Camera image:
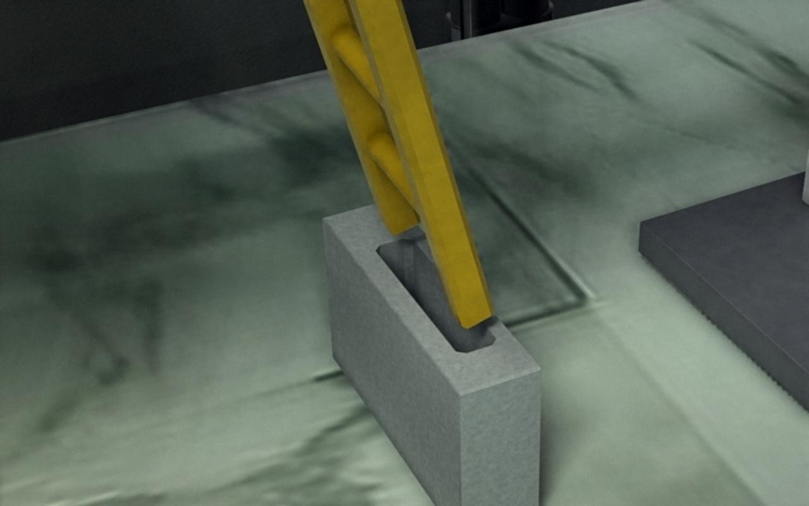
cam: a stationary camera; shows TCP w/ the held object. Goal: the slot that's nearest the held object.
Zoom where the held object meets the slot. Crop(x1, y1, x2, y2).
crop(220, 0, 710, 490)
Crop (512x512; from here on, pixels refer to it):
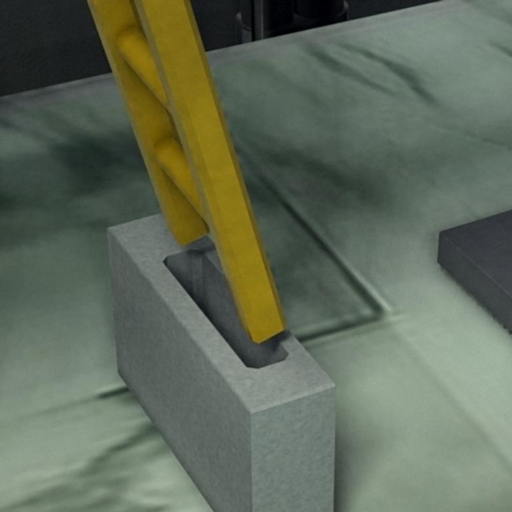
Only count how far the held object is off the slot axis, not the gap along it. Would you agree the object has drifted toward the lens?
No
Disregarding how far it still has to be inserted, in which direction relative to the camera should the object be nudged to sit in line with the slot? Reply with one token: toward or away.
toward
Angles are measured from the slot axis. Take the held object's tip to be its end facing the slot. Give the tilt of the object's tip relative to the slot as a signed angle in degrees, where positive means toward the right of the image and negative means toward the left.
+12°
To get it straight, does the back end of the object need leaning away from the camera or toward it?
Away from the camera
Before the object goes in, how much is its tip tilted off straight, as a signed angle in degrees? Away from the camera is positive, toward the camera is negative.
+10°
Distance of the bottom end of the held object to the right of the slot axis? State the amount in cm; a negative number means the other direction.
0.10
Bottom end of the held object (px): (227, 279)
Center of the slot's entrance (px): (223, 305)
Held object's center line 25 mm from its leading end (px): (199, 196)
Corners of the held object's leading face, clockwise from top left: (167, 232), (198, 215), (291, 331), (257, 349)
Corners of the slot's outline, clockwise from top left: (159, 258), (198, 247), (292, 358), (250, 371)
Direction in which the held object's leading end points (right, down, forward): [0.24, 0.69, 0.69]
